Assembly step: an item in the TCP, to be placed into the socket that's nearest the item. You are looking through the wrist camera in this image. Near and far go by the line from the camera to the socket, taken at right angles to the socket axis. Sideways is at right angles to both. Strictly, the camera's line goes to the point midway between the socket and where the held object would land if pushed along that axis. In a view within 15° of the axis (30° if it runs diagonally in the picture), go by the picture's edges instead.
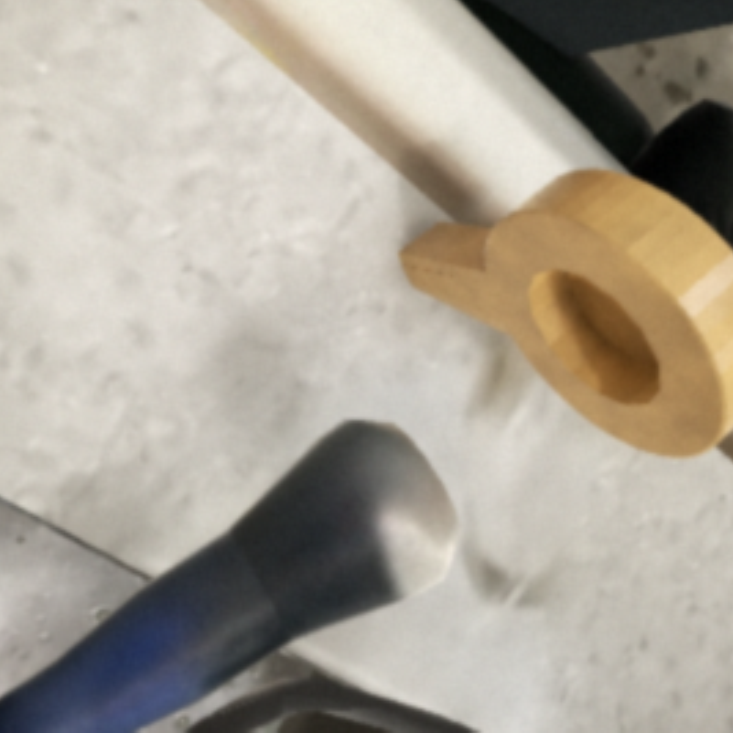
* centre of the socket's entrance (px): (590, 338)
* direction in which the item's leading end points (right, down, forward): [0.85, -0.47, 0.25]
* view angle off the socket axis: 61°
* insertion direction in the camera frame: [0.77, -0.56, 0.30]
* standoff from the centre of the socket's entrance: 57.8 mm
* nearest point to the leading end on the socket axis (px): (416, 485)
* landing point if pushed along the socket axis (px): (599, 329)

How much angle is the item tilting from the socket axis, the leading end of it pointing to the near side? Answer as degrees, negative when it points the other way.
1

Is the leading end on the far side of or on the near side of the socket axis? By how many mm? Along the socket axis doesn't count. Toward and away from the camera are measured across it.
5.9 mm to the near side

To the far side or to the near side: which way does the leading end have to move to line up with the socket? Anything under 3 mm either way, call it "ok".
far side

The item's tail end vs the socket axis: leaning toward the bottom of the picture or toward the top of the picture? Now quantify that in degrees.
7° up
